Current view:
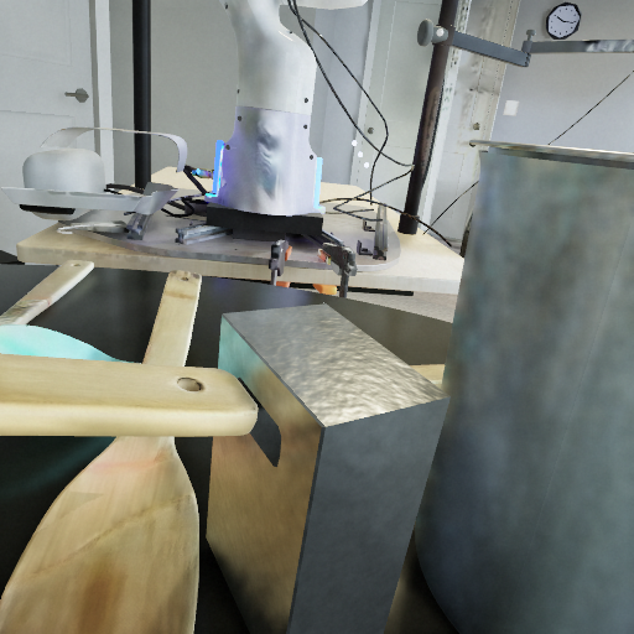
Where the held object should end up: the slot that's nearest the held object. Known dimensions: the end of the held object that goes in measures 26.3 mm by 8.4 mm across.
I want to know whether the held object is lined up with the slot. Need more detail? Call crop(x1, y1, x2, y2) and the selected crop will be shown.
crop(0, 180, 370, 550)
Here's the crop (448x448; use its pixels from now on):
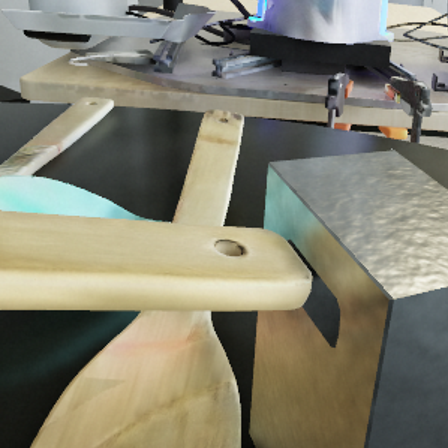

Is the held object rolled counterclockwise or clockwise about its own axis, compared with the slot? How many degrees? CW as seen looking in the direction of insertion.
0.9° counterclockwise

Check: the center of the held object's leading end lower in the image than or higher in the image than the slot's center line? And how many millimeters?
5.8 mm higher

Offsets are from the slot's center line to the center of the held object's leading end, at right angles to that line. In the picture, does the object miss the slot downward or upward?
It misses upward in the picture.

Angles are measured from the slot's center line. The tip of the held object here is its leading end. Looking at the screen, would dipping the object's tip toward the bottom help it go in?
No

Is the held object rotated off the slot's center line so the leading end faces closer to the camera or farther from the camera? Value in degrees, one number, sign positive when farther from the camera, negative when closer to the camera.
6.1
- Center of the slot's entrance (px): (309, 290)
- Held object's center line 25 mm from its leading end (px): (188, 266)
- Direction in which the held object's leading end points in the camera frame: [0.82, 0.09, 0.57]
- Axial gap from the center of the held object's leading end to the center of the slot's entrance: 2.2 mm
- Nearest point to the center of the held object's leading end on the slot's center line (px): (300, 292)
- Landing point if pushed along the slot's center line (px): (305, 265)
